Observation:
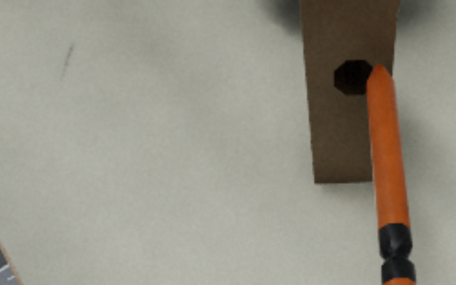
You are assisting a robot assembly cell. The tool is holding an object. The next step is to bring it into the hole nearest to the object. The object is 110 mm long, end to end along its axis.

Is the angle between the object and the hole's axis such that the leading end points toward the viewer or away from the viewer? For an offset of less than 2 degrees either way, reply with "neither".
away
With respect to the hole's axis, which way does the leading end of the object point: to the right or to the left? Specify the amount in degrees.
right, 0.6 degrees
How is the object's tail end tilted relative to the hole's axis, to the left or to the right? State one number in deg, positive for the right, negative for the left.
-0.6
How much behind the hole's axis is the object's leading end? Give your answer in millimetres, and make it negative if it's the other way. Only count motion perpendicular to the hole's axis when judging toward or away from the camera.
-4.4
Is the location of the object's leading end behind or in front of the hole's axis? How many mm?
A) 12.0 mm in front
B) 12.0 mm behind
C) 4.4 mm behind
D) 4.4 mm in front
D
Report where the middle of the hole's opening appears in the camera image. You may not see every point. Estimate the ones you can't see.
(355, 78)
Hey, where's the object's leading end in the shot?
(378, 68)
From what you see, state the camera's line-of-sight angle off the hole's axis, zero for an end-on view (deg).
42.7 degrees
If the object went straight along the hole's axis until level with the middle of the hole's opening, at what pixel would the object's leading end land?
(377, 60)
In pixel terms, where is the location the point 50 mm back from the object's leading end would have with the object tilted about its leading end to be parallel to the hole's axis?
(398, 249)
